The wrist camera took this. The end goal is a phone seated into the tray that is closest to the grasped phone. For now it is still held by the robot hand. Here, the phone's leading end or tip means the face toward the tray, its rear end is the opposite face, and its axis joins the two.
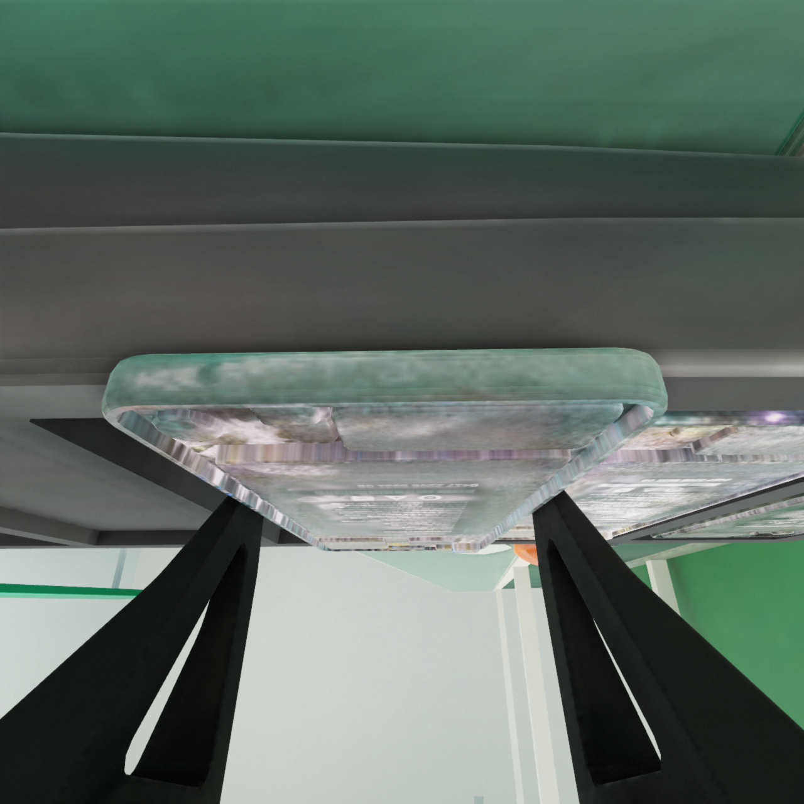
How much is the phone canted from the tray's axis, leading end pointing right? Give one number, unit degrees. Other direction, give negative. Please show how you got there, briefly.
Leading end at (397, 494)
10 mm back along its center line: (397, 529)
If it were straight, that would be at (398, 529)
The difference has a component of 0.4 px left
At about 3.48 px/mm, that's 0.4 / 3.48 = 0.1 mm
Its rear end leans asin(0.1 / 10) = 1° that way, so its leading end points right
=> 1

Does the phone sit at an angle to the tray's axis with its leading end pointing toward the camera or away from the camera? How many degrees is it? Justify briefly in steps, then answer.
If it were straight, the phone would be seen about 77° from end-on
It's seen about 77° from end-on
Its rear end leans 77 - 77 = 0°
=> 0°

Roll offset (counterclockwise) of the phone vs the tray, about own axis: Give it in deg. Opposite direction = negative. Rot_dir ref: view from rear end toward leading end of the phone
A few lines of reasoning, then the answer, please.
Across its leading end, its midline runs from (272, 495) to (524, 493)
Matched to the tray, that would run from (271, 495) to (523, 493)
So it's rolled about 1° counterclockwise
=> 1

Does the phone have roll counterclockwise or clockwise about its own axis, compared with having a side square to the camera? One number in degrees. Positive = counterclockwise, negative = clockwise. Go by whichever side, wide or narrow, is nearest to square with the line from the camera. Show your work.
Across its leading end, its midline runs from (272, 495) to (524, 493)
Square to the camera, that would run from (271, 495) to (523, 493)
So it's rolled about 1° counterclockwise
=> 1

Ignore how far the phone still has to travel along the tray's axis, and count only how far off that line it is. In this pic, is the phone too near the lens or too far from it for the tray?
Too near

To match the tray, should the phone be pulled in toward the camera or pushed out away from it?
Pushed out
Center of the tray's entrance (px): (333, 509)
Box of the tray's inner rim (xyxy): [19, 405, 504, 543]
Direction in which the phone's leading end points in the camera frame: [-0.01, -0.91, 0.42]
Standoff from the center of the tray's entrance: 2.1 mm
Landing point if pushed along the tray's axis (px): (397, 487)
